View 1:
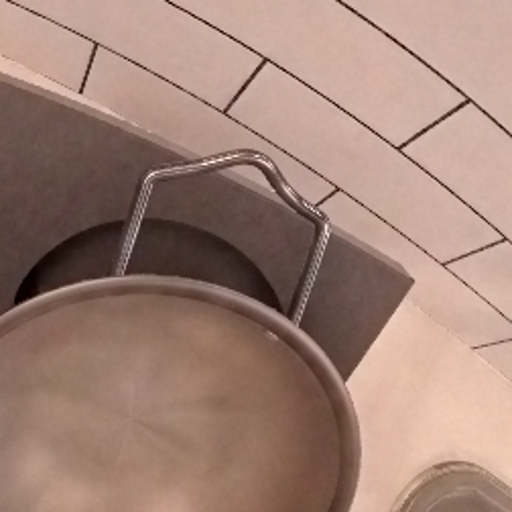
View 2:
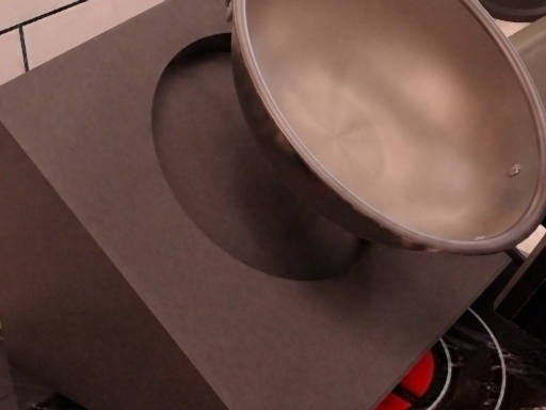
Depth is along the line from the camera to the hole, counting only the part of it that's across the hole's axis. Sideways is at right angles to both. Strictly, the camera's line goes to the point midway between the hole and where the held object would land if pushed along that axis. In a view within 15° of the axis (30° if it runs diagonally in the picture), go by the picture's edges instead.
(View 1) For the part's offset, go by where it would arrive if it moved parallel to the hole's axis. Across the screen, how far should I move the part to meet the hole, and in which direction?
2.8 mm to the right

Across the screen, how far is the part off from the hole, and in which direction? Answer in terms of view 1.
2.8 mm to the left

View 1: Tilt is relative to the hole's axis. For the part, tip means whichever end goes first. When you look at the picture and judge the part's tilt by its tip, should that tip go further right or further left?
The tip should go further right.

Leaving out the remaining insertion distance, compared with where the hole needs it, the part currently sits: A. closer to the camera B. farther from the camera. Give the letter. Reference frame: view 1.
B
